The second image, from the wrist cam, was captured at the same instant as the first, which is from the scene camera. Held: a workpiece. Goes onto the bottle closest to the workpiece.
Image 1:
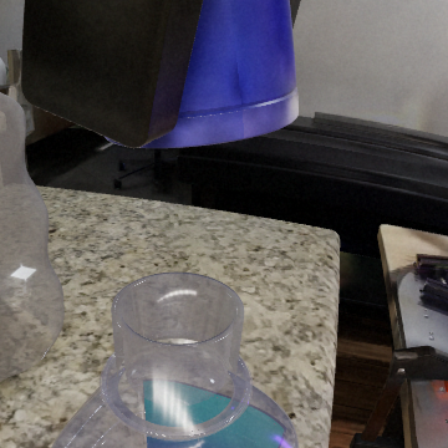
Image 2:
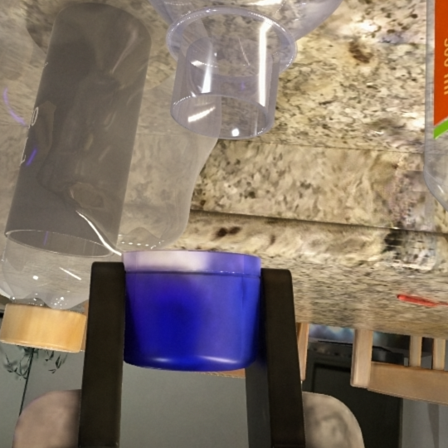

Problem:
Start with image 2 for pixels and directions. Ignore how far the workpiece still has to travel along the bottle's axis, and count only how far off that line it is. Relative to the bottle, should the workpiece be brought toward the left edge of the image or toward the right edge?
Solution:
It should be brought toward the right edge.

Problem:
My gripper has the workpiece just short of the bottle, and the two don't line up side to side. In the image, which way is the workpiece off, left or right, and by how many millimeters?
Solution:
Left, 2.9 mm

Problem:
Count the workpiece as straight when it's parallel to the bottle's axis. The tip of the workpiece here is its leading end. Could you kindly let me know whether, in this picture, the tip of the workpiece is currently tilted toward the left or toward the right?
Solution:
The tip is tilted toward the left.

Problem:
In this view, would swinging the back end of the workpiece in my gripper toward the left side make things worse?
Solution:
No

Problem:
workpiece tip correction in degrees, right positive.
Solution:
5.7

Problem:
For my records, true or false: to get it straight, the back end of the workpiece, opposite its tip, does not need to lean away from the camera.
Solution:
True

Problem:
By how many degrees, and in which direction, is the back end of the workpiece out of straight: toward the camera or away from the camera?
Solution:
7.3°, away from the camera

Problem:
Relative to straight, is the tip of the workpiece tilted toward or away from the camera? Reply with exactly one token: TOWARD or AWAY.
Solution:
TOWARD

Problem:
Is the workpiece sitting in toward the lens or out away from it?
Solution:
in

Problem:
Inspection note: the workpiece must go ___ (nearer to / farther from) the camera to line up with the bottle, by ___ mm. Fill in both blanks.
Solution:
Farther from, 1.7 mm

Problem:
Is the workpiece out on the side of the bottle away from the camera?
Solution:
No
